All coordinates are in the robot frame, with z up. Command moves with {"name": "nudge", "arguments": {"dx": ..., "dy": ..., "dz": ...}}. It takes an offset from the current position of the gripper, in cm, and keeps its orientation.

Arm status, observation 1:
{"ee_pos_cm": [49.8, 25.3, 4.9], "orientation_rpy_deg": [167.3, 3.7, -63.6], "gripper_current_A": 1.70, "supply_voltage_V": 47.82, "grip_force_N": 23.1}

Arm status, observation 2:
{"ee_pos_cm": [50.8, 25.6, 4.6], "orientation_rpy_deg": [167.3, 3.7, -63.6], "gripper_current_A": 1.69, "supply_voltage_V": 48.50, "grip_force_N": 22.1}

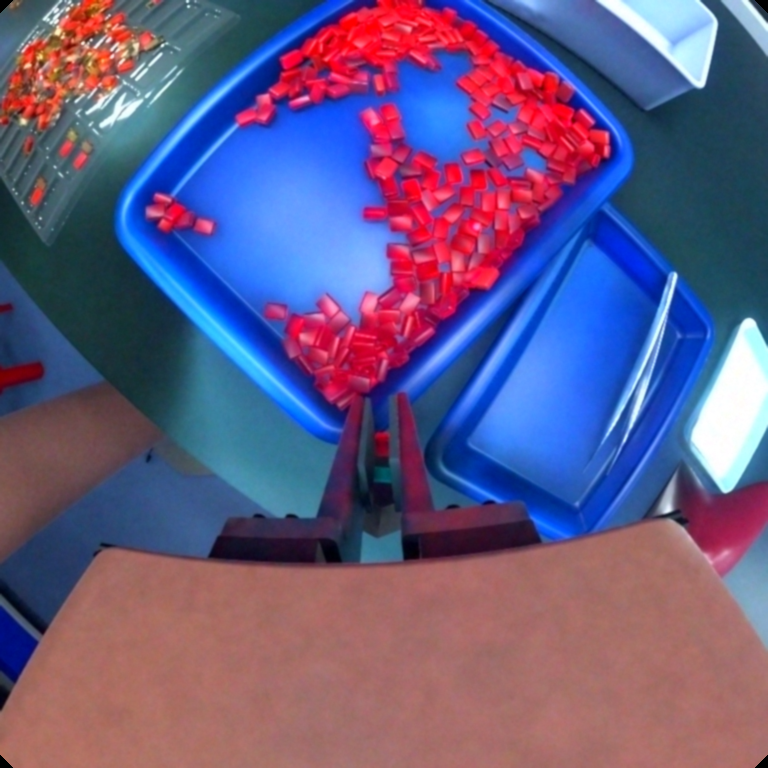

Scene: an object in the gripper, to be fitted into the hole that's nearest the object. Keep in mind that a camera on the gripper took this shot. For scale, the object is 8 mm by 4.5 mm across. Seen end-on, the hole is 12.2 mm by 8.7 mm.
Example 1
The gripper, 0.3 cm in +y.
{"name": "nudge", "arguments": {"dx": 0.0, "dy": 0.3, "dz": 0.0}}
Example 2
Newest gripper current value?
1.69 A
